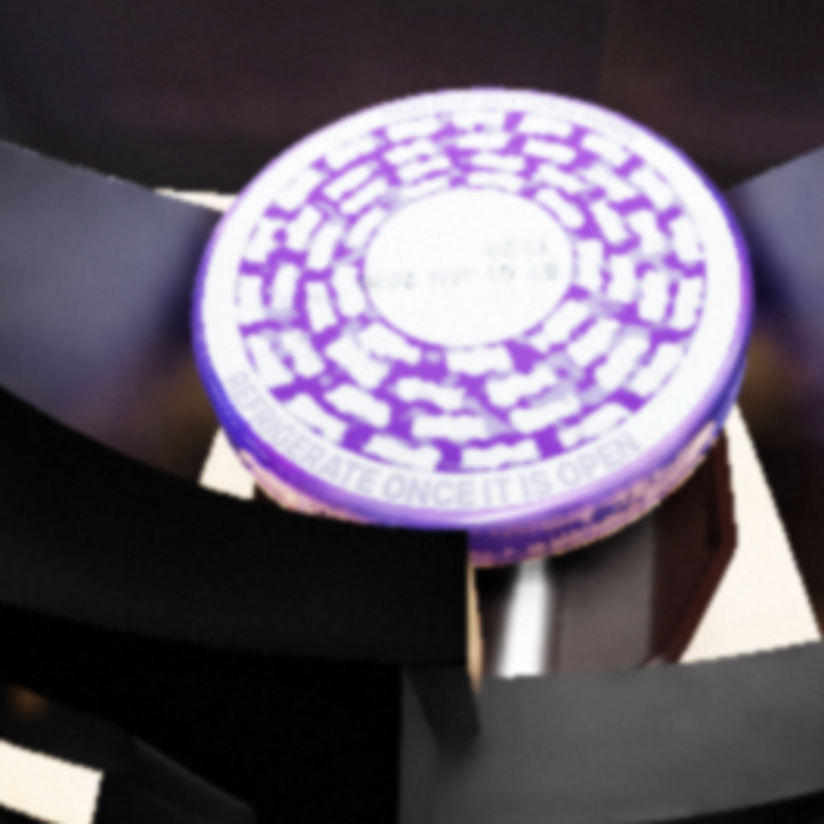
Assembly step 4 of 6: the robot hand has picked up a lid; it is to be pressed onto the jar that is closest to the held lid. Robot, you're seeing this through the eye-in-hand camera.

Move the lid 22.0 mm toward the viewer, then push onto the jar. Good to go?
Not yet. Swing the lid's top 10 degrees toward the viewer, pivoting on its lower end. Then make that move, and push it straight on.
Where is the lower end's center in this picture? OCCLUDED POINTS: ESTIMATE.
[472, 303]
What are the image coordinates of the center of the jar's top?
[492, 495]
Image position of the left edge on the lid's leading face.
[210, 323]
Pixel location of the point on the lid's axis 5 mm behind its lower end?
[469, 277]
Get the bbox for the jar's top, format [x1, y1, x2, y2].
[248, 282, 739, 738]
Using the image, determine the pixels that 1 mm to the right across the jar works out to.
8.5
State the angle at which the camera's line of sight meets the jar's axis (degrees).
14
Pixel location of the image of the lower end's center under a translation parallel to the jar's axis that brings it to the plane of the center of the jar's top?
[475, 333]
